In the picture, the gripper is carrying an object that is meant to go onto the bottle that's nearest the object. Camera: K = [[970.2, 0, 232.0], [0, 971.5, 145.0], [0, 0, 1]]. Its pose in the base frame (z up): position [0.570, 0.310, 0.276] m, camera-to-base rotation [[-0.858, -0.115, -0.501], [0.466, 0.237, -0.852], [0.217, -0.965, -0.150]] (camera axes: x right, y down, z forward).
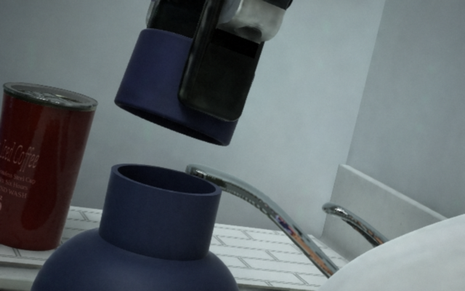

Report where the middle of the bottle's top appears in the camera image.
x=167, y=179
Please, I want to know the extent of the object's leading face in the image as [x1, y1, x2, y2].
[113, 102, 228, 147]
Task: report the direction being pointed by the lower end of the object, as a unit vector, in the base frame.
[0.23, 0.13, -0.96]
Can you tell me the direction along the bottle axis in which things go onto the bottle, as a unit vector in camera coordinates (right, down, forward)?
[-0.22, 0.96, 0.15]
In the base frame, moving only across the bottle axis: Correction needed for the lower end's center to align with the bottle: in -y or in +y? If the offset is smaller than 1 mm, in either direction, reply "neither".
+y
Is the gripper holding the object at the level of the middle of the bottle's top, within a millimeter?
no
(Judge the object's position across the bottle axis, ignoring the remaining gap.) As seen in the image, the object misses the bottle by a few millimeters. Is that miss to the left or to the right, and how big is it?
To the left, 2.5 mm
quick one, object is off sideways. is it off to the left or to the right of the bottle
to the left
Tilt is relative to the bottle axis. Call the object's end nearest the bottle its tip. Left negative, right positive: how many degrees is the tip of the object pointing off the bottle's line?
-9°
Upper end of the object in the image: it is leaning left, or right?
right
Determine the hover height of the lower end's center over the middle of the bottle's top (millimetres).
13.9 mm
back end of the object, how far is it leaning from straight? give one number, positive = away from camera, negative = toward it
+13°
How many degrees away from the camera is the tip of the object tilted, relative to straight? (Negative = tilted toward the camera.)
-13°
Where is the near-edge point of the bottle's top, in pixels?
x=164, y=190
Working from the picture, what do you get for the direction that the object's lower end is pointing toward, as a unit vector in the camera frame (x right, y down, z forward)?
[-0.35, 0.93, -0.08]
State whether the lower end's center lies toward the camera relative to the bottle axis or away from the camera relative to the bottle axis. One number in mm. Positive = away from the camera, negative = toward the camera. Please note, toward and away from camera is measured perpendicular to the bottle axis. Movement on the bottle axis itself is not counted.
23.9
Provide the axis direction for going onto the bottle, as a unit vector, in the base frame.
[0.00, 0.00, -1.00]
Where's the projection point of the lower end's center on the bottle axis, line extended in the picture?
x=175, y=137
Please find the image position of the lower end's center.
x=170, y=125
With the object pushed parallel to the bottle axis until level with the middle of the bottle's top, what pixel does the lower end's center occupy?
x=162, y=164
